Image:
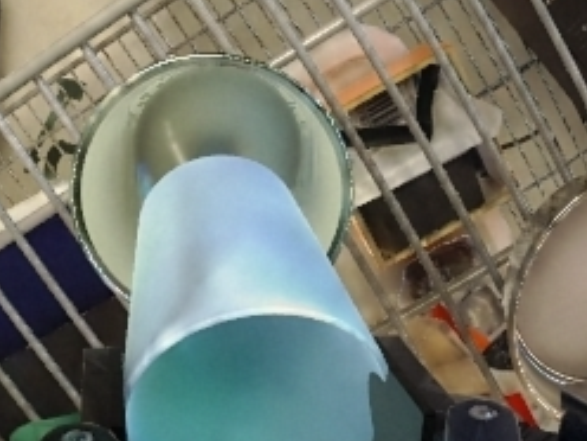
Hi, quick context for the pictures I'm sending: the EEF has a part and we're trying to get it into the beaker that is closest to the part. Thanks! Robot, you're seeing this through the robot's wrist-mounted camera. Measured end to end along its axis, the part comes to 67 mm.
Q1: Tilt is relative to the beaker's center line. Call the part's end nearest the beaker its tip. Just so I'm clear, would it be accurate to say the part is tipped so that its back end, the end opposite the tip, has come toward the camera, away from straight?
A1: No
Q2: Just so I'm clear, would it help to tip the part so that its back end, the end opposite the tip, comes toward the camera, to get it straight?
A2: Yes
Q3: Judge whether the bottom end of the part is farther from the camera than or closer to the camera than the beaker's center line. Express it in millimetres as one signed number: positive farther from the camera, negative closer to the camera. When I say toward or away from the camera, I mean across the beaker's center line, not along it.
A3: +4.2
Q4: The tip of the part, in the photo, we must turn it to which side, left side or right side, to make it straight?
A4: right
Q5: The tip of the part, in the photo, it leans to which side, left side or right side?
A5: left
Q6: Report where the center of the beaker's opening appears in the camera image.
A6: [210, 197]
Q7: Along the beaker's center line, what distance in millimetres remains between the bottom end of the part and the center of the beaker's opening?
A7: Hard to tell from nearly end-on: roughly 0 to 20 mm. A side view would settle it.
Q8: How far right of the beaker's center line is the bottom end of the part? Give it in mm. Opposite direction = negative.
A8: +2.5
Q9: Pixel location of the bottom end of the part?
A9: [217, 222]
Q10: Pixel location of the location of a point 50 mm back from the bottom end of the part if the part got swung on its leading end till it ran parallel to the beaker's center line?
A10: [210, 295]
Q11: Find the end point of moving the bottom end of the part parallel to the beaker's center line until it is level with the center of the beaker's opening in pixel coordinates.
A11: [218, 214]
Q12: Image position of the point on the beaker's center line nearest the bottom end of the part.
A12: [209, 205]
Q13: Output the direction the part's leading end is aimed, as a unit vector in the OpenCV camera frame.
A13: [-0.04, -0.54, 0.84]
